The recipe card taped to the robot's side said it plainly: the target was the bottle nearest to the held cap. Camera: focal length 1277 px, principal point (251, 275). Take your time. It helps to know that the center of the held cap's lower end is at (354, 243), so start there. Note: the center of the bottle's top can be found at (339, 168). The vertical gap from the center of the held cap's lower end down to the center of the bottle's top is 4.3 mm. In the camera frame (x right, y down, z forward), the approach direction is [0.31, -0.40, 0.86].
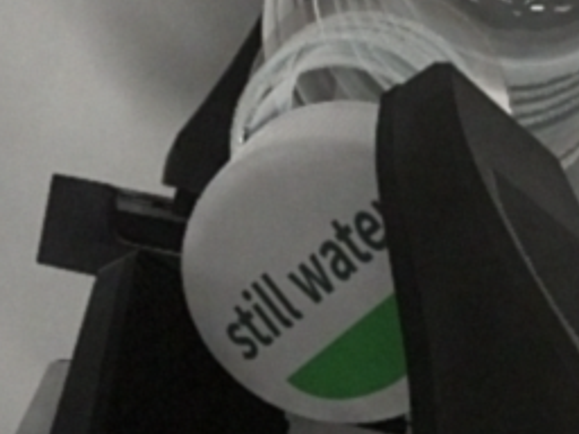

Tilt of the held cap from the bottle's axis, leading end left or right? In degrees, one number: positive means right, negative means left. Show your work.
Leading end at (354, 243)
10 mm back along its center line: (330, 282)
If it were straight, that would be at (330, 281)
The difference has a component of 0.2 px right
At about 9.89 px/mm, that's 0.2 / 9.89 = 0.0 mm
Its back end leans asin(0.0 / 10) = 0° that way
Final answer: 0
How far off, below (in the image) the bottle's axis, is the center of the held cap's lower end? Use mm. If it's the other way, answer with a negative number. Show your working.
Leading end at (354, 243), bottle at (339, 168)
Gap along the axis ≈ 4.3 mm
Pushed straight on, it lands at (364, 228)
Its miss has a component of 56.9 px down in the image
Scale that way ≈ 8.66 px/mm
Offset = 56.9 / 8.66 = 6.6 mm
Final answer: 6.6
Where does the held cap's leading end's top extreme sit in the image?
(359, 100)
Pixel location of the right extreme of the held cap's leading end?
(504, 262)
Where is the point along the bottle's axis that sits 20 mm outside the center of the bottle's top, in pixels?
(285, 238)
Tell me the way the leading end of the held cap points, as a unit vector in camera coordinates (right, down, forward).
[0.31, -0.41, 0.86]
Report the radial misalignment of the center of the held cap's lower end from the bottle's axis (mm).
7.2 mm
